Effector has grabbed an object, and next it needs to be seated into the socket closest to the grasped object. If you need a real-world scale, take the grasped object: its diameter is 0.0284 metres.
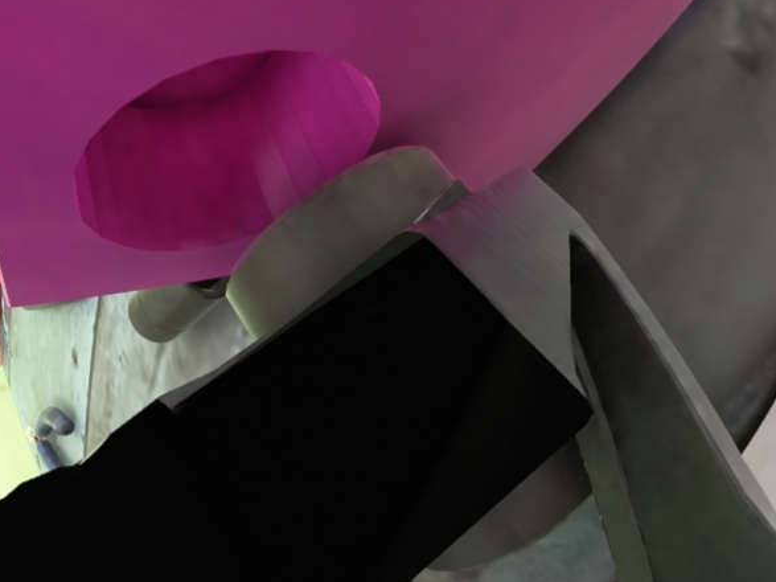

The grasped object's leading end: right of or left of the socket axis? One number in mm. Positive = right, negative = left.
7.0
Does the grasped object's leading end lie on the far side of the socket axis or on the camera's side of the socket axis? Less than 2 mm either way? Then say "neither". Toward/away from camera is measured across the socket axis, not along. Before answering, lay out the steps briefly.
Leading end at (328, 223), socket at (234, 172)
Gap along the axis ≈ 4.0 mm
Pushed straight in, it lands at (315, 195)
Its miss has a component of 52.9 px away from the camera
Scale that way ≈ 4.36 px/mm
Offset = 52.9 / 4.36 = 12.1 mm
Answer: far side
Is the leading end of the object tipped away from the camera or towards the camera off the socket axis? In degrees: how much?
towards, 6°
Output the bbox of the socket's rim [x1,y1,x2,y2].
[72, 49, 380, 251]
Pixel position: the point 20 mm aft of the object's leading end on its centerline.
(433, 365)
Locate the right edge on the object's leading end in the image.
(425, 155)
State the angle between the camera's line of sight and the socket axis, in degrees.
59°
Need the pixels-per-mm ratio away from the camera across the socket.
5.4
